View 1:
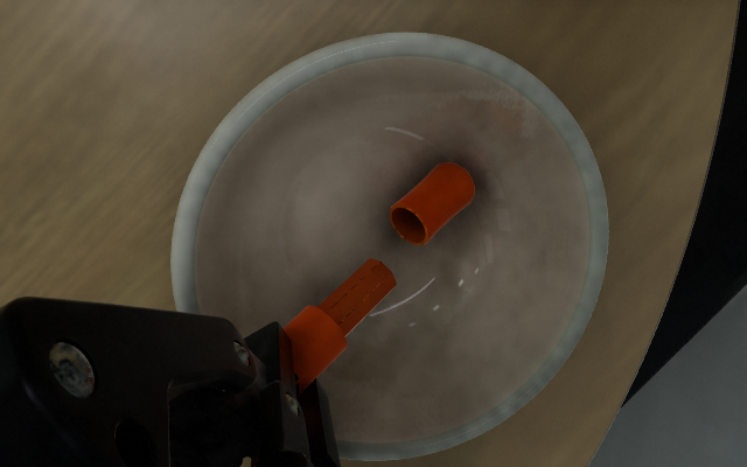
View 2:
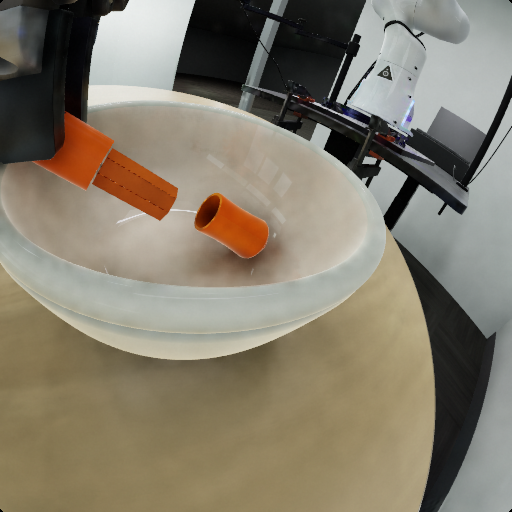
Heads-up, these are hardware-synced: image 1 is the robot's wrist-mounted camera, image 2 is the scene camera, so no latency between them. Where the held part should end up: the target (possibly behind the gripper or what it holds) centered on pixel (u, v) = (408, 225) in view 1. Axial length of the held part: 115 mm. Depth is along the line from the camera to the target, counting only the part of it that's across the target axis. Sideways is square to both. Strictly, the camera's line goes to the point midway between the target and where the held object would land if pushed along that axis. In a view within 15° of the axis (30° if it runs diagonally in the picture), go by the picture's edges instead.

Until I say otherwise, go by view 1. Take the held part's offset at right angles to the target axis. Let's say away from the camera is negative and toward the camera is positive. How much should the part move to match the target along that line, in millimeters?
+5.1 mm

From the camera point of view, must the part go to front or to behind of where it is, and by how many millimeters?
To front, 5.1 mm

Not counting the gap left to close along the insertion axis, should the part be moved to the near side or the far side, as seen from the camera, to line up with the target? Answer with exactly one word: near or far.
near

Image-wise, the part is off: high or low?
Low
